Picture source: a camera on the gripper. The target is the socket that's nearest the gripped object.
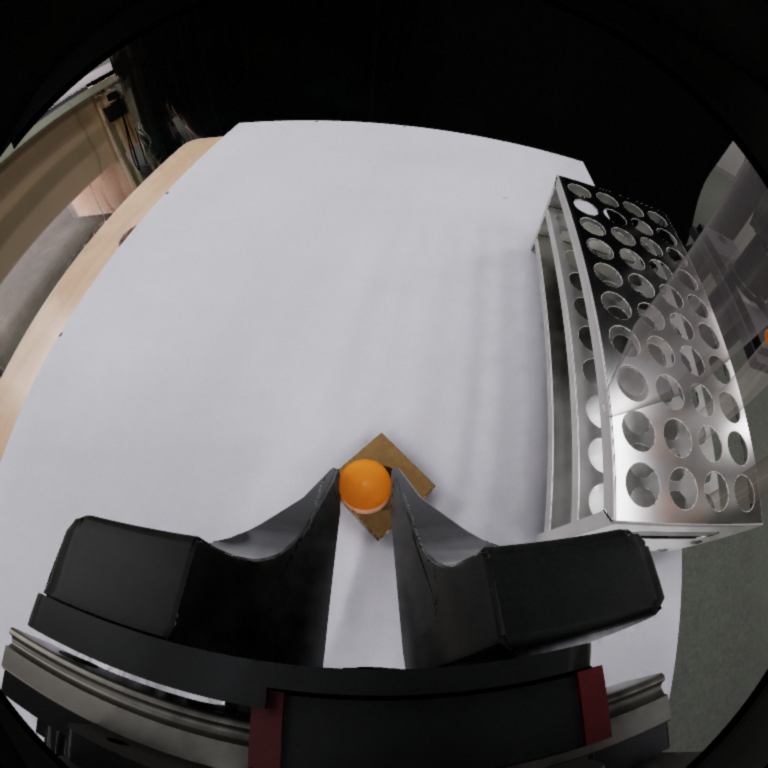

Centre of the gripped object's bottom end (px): (365, 489)
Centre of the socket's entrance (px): (381, 487)
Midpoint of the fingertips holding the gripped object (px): (364, 465)
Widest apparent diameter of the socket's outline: 47 px
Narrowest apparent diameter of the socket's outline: 44 px
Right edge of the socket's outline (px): (404, 487)
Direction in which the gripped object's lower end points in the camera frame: [-0.01, 0.47, 0.88]
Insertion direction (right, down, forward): [-0.03, 0.49, 0.87]
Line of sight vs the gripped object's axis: 12 degrees
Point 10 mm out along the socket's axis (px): (382, 483)
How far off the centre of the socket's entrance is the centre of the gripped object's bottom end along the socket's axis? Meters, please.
Hard to tell from nearly end-on: probably 0.0240 to 0.0440 m. A side view would settle it.
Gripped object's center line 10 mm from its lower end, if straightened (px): (365, 483)
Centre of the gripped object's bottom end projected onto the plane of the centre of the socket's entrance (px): (366, 501)
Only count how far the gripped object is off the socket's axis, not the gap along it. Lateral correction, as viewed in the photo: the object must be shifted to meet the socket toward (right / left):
Right
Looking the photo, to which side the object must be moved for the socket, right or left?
Right
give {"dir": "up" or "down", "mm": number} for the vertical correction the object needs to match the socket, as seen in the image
{"dir": "up", "mm": 7.1}
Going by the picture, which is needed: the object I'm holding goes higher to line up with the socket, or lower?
higher
